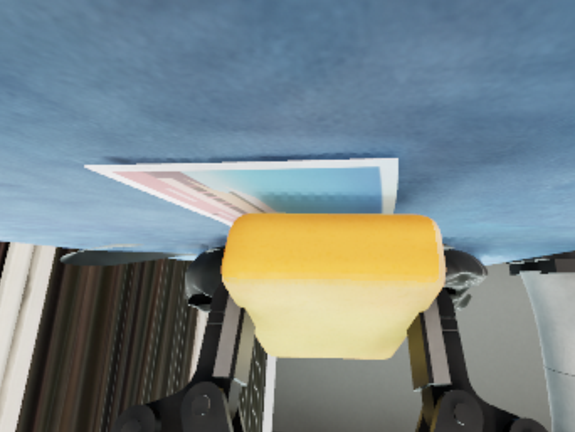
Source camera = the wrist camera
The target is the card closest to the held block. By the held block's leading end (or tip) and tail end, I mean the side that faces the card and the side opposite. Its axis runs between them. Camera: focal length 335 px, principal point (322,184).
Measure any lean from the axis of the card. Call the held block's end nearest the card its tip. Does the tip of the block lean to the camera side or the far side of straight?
It leans to the far side, by 22°.
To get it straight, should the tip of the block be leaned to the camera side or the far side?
Lean it 22° to the camera side.
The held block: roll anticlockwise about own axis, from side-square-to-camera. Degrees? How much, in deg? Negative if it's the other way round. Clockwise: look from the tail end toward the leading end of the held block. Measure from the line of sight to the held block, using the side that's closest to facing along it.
-1
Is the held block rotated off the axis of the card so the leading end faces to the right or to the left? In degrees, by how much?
right, 1 degree
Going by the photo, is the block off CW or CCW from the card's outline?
It's off 7° CW.
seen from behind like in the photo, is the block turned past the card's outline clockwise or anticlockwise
clockwise
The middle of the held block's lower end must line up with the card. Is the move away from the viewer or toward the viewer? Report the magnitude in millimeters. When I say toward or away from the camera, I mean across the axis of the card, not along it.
Unclear from this view: somewhere between 17.0 mm toward and 0.0 mm. I'd look again from closer, or from another side.
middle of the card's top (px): (291,212)
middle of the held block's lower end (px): (331,271)
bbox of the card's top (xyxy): [90, 160, 398, 232]
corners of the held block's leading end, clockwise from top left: (238,207), (430,211), (385,309), (274,306)
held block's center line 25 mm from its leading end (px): (330,328)
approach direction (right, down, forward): [0.02, -0.96, 0.27]
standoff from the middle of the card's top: 26.6 mm
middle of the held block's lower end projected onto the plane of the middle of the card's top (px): (331,214)
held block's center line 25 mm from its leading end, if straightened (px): (330,330)
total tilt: 22 degrees
